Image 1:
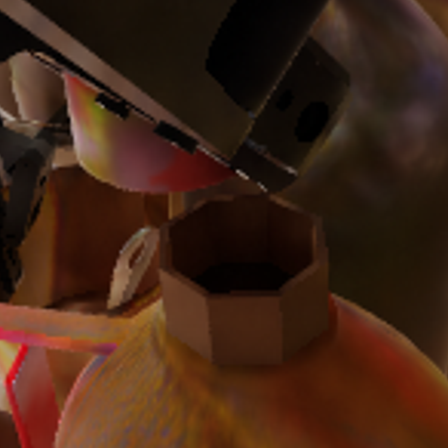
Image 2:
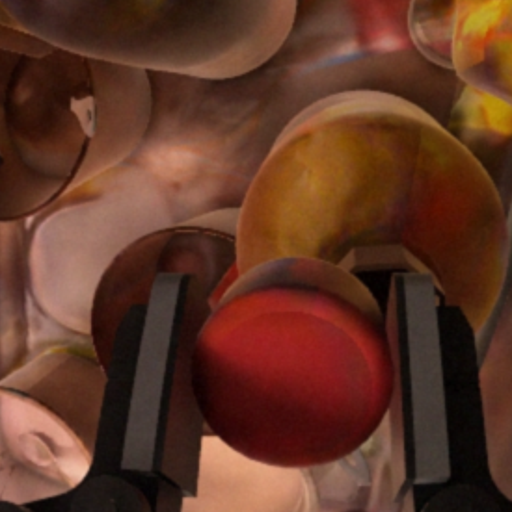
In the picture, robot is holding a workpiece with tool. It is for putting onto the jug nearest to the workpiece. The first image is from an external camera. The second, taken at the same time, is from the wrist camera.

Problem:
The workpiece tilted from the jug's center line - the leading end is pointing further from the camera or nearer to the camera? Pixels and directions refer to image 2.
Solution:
Further
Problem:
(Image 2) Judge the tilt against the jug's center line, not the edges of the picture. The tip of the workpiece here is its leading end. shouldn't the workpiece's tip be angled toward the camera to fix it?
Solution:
yes
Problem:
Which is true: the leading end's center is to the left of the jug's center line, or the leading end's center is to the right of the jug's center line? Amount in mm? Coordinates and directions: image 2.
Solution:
Left, 18 mm
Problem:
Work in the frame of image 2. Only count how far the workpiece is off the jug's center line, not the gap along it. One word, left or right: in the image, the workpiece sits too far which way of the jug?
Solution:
left
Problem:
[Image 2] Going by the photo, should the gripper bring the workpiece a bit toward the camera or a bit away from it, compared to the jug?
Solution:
A bit away from the camera, 1 mm.
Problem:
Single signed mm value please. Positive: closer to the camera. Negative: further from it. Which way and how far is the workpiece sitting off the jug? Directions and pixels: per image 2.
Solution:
1
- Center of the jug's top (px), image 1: (239, 242)
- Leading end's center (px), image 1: (171, 141)
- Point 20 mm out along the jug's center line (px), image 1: (233, 147)
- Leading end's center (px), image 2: (298, 340)
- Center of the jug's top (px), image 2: (384, 323)
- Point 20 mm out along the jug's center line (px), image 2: (391, 361)
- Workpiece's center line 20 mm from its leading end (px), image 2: (291, 383)
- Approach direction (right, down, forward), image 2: [0.00, -0.33, 0.94]
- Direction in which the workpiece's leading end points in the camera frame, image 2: [-0.02, -0.30, 0.95]
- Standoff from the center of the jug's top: 13 mm
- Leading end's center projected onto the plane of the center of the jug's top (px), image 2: (303, 317)
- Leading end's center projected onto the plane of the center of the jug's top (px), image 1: (178, 196)
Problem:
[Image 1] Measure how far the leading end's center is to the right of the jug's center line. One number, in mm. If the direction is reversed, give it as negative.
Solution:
-10
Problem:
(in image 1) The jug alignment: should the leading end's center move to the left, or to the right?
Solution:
Right
